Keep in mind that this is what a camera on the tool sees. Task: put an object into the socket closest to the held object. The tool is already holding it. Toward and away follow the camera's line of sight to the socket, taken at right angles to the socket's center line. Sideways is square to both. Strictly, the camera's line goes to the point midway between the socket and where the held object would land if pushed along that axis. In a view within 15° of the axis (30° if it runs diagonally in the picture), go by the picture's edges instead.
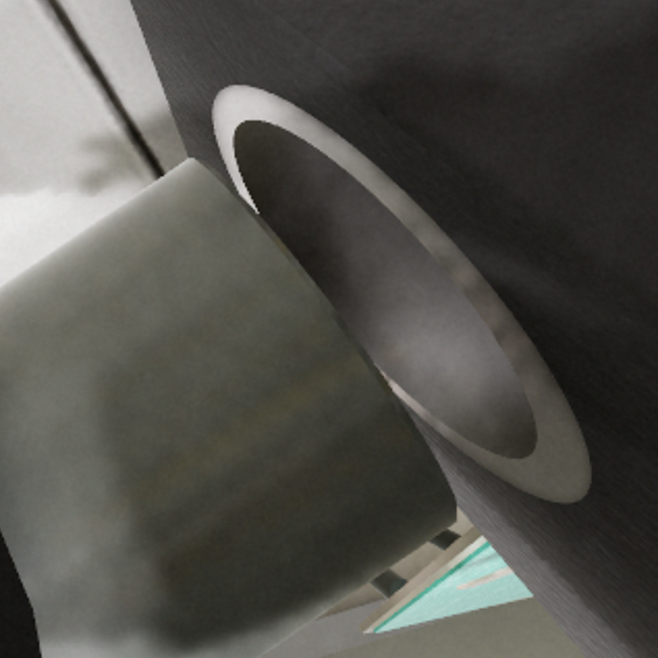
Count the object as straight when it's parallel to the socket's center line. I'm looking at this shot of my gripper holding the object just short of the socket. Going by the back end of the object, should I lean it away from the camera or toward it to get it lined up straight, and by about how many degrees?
Toward the camera, 3°

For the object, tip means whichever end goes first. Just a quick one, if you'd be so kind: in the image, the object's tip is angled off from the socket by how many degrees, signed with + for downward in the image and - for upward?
+2°

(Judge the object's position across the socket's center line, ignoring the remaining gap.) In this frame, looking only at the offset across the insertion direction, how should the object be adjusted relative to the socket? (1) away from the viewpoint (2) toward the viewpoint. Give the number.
1
